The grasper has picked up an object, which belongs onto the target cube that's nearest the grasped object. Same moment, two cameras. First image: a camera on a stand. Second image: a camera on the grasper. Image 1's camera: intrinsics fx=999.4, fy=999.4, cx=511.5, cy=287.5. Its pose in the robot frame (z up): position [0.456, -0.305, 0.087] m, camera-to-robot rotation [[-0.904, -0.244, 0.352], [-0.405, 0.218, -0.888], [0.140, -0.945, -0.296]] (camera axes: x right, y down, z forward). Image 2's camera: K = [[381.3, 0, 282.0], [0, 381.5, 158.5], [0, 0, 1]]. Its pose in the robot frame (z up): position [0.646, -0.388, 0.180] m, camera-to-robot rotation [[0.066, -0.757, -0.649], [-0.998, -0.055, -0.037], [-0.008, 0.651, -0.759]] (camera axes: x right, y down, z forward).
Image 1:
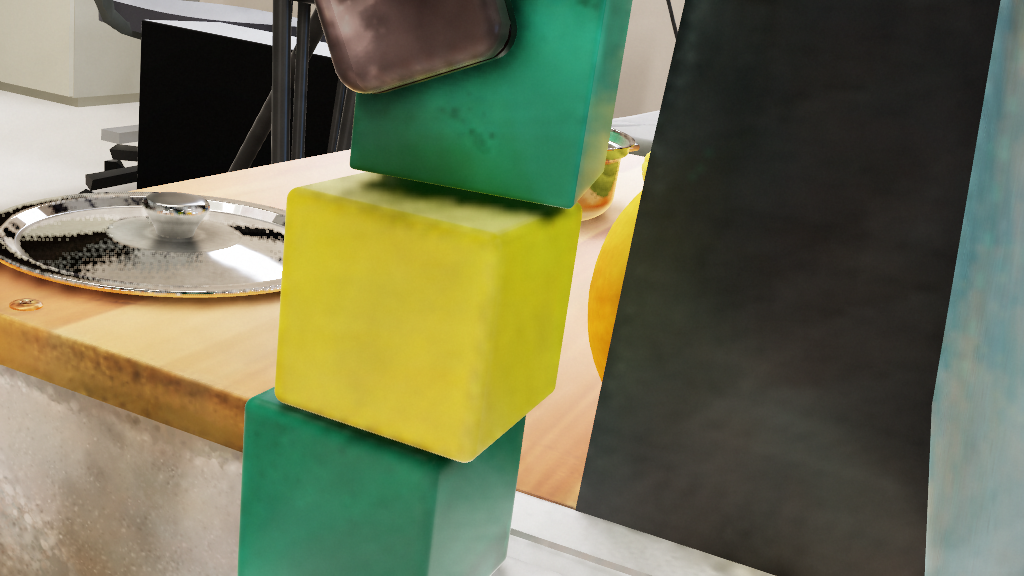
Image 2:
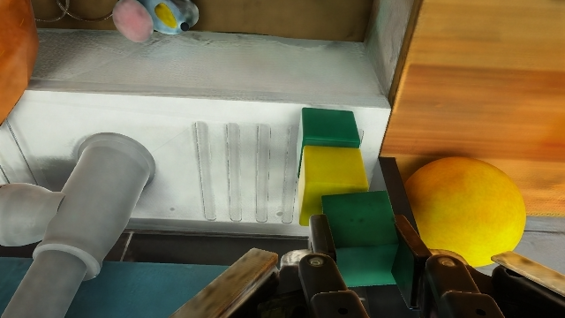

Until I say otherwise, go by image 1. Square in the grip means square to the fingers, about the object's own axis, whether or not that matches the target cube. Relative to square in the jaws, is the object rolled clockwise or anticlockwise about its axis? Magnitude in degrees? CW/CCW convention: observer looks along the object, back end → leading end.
7° anticlockwise
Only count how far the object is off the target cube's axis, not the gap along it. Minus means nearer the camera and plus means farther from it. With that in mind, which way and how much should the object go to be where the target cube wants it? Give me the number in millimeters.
-8.9 mm
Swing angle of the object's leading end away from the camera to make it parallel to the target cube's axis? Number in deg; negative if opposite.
0
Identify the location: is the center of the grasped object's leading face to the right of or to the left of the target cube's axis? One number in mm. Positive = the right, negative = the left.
5.1
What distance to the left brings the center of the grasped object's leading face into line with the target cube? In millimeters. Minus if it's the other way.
5.1
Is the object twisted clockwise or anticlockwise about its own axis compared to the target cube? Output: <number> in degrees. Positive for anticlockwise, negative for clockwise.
11
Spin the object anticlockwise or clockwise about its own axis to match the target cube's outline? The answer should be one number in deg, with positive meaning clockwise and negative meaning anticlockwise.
11
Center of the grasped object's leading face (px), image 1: (486, 171)
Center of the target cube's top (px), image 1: (444, 192)
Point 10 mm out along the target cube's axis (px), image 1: (454, 115)
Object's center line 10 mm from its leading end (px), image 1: (495, 99)
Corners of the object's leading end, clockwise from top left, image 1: (347, 169), (418, 140), (604, 173), (571, 210)
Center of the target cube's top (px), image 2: (332, 208)
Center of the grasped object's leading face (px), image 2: (354, 213)
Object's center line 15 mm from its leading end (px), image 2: (358, 239)
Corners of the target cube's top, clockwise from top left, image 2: (305, 184), (369, 188), (356, 230), (299, 227)
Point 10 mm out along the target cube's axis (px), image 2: (334, 225)
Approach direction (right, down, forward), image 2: [0.01, -0.65, 0.76]
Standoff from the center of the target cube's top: 1.7 mm
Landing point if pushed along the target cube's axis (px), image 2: (353, 211)
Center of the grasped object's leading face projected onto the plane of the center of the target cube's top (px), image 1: (484, 184)
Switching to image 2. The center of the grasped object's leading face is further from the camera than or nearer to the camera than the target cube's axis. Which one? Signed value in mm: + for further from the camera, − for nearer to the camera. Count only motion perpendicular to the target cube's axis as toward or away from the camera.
3.5
